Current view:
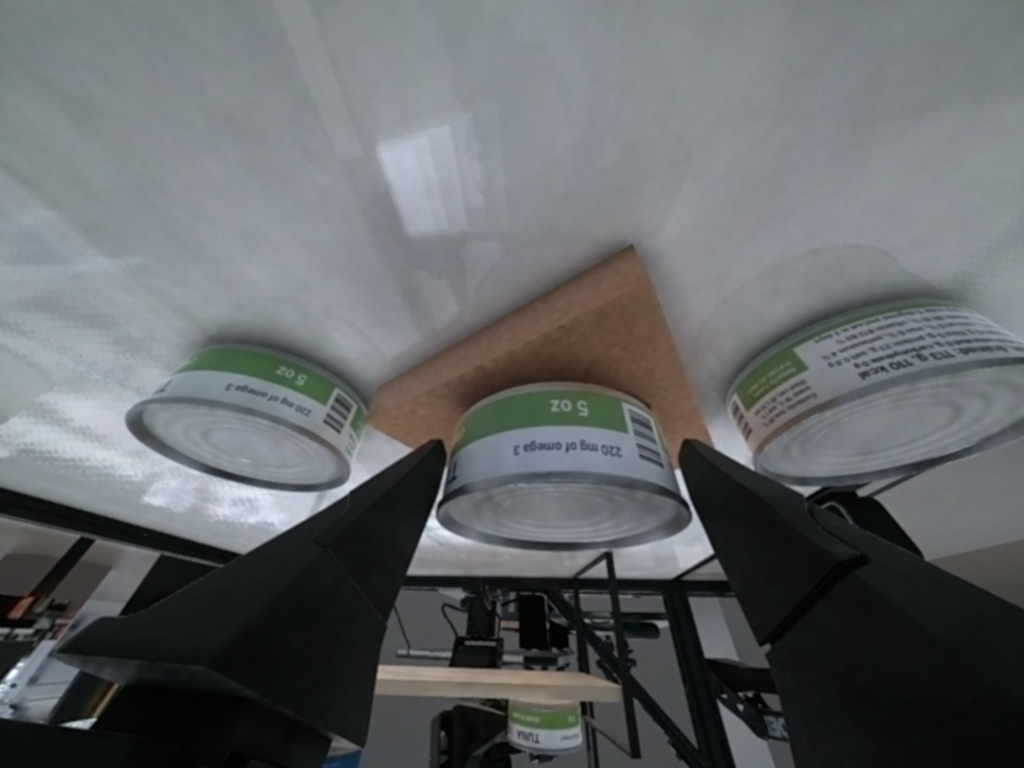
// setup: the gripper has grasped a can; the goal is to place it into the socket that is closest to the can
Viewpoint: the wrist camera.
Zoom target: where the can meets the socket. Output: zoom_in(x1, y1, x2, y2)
zoom_in(300, 150, 780, 630)
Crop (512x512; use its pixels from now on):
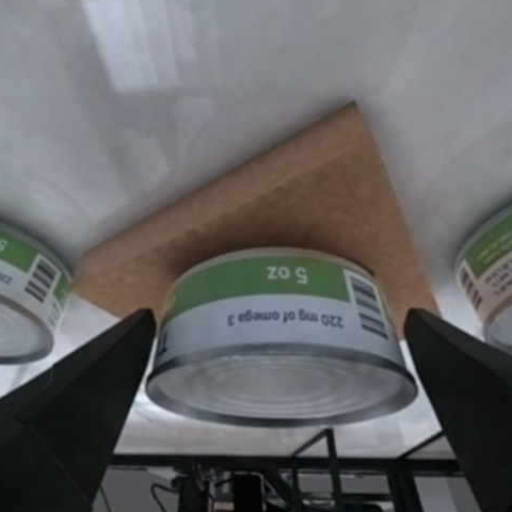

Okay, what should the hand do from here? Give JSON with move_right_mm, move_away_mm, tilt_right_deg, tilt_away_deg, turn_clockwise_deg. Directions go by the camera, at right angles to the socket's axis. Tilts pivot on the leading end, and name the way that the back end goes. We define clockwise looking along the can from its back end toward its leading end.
{"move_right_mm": 5.2, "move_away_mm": 15.4, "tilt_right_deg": 1, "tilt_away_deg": -2, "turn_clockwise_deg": 0}
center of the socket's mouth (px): (282, 309)
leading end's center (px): (270, 308)
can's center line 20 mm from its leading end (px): (272, 358)
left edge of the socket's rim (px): (190, 314)
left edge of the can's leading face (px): (173, 312)
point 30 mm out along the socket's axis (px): (289, 377)
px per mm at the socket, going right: 2.3
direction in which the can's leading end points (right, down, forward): [0.04, -0.78, 0.63]
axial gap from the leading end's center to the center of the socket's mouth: 8.2 mm
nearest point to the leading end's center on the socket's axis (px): (284, 326)
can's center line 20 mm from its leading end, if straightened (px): (273, 357)
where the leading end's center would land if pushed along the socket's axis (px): (268, 291)
